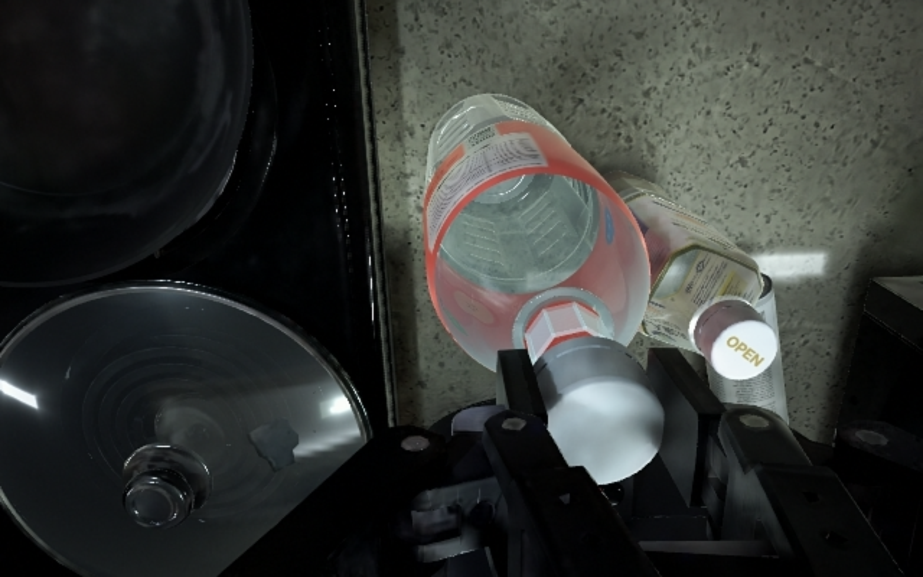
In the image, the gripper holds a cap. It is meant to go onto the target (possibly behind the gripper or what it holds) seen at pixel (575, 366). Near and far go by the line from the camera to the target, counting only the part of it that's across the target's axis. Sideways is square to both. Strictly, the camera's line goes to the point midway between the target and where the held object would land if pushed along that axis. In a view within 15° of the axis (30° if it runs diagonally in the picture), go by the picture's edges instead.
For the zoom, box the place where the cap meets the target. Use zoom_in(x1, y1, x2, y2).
zoom_in(450, 260, 700, 510)
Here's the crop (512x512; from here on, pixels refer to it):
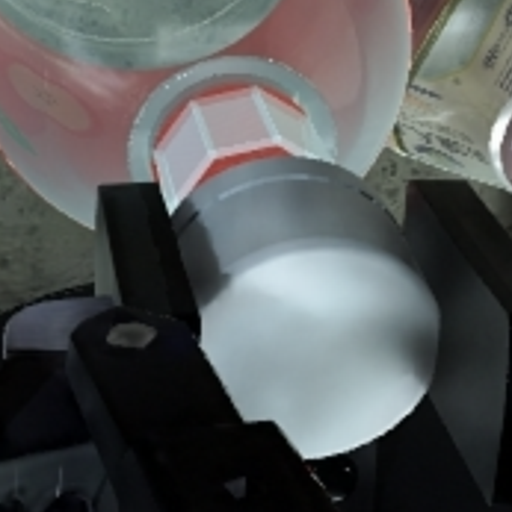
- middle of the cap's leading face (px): (275, 263)
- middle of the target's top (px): (257, 217)
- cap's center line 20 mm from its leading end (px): (312, 357)
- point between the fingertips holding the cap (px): (276, 253)
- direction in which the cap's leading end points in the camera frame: [-0.04, -0.40, 0.92]
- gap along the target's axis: 2.14 cm
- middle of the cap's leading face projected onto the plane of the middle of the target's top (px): (244, 183)
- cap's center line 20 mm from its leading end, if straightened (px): (312, 356)
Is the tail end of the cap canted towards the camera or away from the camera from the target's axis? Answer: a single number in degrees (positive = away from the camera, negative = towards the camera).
1
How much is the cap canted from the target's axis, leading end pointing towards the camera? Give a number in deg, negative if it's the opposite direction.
1
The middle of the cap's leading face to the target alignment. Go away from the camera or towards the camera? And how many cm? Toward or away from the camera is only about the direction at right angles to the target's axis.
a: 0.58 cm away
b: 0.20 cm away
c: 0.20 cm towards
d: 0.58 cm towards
a
